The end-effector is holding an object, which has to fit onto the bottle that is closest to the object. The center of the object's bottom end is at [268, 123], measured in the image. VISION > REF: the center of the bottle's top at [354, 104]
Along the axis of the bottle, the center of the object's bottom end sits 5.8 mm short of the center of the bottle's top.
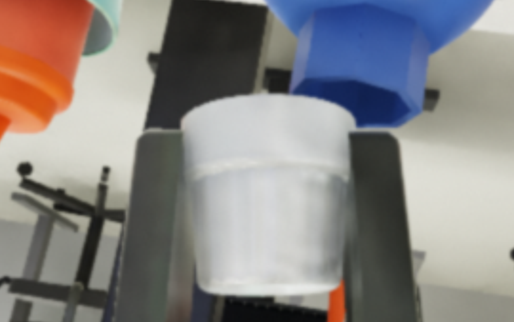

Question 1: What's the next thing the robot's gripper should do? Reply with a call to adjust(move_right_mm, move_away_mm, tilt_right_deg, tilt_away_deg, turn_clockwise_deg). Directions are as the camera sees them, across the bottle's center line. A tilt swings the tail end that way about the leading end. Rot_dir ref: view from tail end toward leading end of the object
adjust(11.9, 2.1, -10, -1, 0)
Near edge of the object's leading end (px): [268, 91]
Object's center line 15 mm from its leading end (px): [268, 227]
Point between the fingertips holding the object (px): [269, 164]
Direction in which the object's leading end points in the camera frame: [-0.01, -0.96, 0.26]
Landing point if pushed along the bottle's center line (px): [274, 86]
